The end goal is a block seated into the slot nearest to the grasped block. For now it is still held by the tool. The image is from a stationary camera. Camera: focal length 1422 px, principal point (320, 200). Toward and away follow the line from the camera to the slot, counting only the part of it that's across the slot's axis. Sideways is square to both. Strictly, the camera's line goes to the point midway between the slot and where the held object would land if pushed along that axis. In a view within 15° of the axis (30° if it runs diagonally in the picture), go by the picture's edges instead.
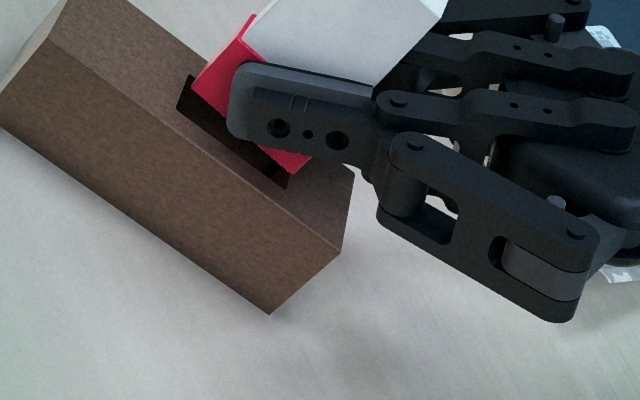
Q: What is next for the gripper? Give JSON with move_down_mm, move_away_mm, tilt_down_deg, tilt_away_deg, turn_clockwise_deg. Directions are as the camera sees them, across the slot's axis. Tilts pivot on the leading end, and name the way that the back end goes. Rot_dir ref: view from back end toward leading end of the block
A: {"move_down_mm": 0.2, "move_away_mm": -0.2, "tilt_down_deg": 1, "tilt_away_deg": 0, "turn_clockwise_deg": -8}

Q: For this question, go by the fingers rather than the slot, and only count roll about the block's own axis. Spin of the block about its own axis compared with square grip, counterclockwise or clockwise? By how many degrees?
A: Clockwise, 8.0°

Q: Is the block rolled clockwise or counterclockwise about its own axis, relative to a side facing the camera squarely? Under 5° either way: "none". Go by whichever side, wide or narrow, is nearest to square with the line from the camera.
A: Counterclockwise
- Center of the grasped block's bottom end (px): (250, 117)
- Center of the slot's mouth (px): (237, 131)
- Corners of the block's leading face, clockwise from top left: (208, 60), (307, 146), (292, 176), (189, 87)
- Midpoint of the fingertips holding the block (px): (266, 78)
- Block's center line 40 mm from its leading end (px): (338, 27)
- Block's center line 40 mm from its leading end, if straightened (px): (339, 28)
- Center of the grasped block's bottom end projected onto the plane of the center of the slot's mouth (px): (237, 131)
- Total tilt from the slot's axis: 0.7°
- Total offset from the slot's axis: 0.3 mm
